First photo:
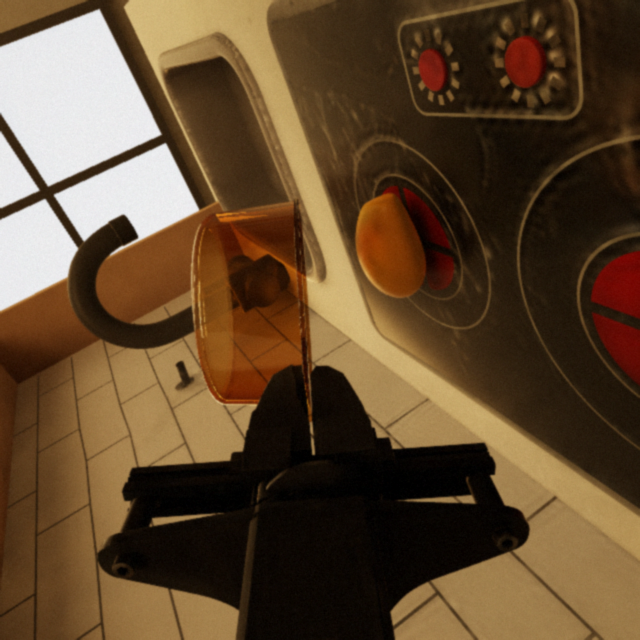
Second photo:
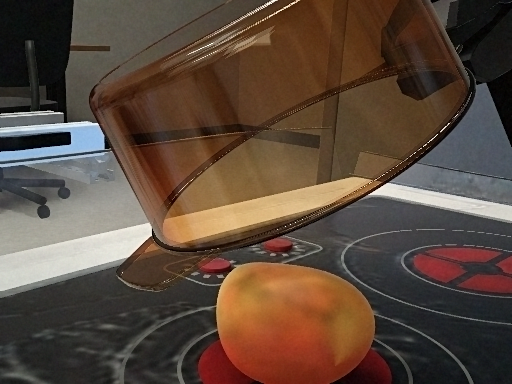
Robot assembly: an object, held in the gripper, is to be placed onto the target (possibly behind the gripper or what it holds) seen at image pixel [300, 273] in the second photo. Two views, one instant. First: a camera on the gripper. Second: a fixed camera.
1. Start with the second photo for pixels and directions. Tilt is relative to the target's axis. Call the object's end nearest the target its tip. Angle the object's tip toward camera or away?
toward
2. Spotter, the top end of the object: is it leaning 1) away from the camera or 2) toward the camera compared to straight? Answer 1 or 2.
2
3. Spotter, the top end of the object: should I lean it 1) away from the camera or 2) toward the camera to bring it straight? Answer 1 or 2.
1
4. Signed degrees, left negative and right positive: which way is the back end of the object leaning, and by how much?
-28°
